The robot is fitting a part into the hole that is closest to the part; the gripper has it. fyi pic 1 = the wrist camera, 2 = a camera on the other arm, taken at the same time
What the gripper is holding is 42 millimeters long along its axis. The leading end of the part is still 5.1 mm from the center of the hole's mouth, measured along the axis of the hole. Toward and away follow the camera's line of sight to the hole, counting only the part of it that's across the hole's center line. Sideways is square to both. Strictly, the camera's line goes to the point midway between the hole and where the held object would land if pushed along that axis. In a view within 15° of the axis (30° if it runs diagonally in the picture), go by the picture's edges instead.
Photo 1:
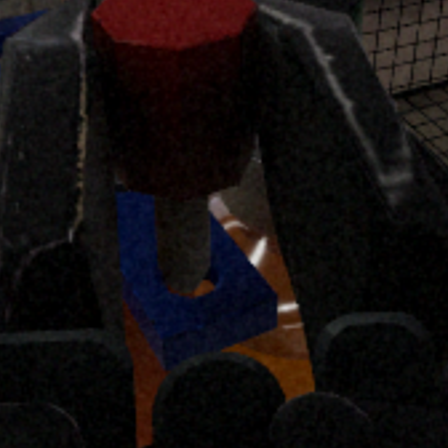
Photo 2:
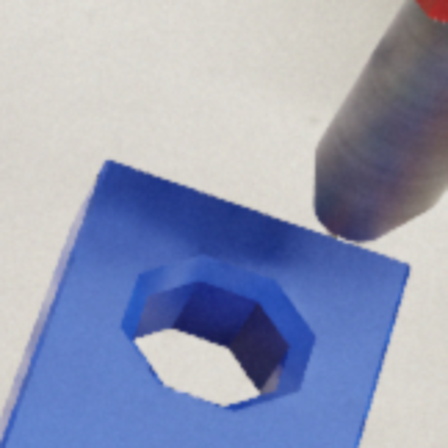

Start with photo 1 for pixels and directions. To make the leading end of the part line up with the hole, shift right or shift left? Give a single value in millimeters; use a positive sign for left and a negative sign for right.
-1
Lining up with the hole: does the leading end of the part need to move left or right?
Right
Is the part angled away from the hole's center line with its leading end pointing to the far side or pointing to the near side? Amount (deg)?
Far side, 1 degree
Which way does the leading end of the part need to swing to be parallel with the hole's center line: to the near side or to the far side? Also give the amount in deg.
Near side, 1 degree
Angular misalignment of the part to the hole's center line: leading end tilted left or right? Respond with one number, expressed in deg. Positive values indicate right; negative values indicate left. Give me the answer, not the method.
0
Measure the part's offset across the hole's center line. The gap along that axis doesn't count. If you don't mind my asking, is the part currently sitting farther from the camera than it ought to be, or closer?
closer
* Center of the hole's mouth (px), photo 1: (190, 270)
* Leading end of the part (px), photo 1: (184, 282)
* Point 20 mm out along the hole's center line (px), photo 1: (186, 161)
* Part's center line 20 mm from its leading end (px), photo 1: (180, 165)
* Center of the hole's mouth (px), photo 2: (217, 332)
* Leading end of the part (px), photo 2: (349, 216)
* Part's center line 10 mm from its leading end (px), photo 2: (428, 92)
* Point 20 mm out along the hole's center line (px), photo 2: (366, 90)
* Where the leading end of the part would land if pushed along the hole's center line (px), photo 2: (312, 274)
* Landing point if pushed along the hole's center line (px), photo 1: (185, 310)
